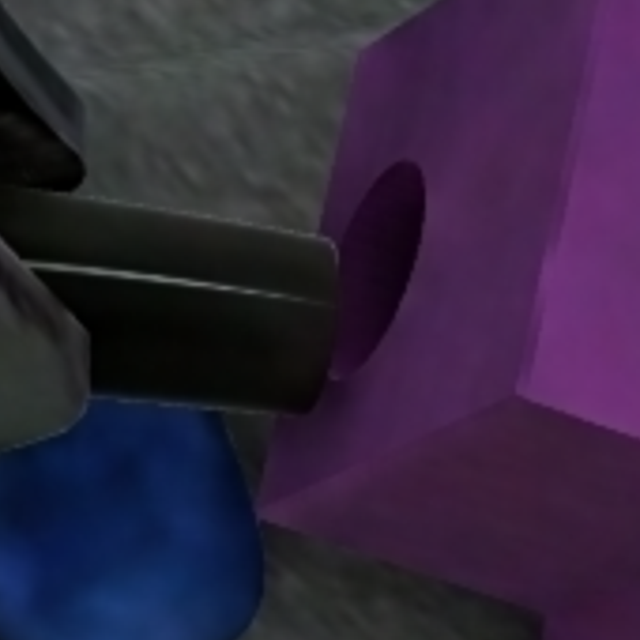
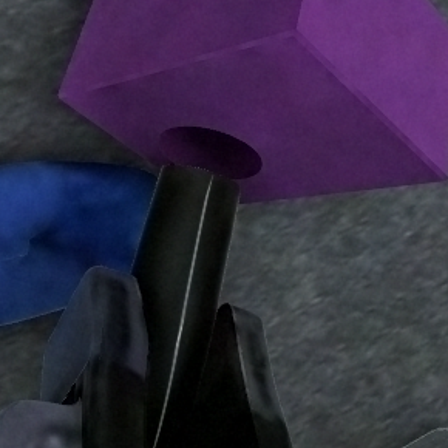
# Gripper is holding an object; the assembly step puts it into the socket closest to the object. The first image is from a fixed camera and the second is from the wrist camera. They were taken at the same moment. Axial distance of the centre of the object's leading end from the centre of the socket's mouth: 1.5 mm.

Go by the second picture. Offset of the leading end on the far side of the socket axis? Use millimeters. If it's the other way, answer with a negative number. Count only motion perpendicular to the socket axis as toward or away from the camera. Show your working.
The second picture: leading end at x=201, y=177, socket at x=209, y=154
The first picture: leading end at x=317, y=327, socket at x=371, y=269
Let g be the gap along the axis, d the offset away from the second picture's camera, and s the offset to the right in the second picture
s ≈ -0.2 mm
In the second picture it looks 4.2 mm out along the axis: 0.9 g + 0.43 d = 4.2
In the first picture it looks 5.7 mm across the axis (down is positive): 0.9 d + 0.44 s = 5.7
Solving: g = 1.6 mm, d = 6.4 mm
Answer: 6.4
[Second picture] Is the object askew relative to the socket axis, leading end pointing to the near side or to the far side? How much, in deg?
near side, 13°
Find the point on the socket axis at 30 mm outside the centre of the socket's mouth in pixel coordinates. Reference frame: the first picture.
x=20, y=143
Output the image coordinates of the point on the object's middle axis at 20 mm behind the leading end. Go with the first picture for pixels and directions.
x=68, y=294
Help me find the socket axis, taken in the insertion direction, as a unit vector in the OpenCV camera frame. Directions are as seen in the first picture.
[0.89, 0.30, 0.34]
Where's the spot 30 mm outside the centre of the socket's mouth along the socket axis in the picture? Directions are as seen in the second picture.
x=163, y=330
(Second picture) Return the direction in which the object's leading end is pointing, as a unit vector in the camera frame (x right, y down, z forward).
[0.25, -0.91, 0.31]
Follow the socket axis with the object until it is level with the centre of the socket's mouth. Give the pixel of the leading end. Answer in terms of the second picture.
x=203, y=169
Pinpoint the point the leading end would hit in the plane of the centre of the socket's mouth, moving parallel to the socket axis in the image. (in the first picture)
x=334, y=333
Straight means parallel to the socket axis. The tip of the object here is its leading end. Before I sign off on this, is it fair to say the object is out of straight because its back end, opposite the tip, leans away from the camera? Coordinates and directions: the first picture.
Yes
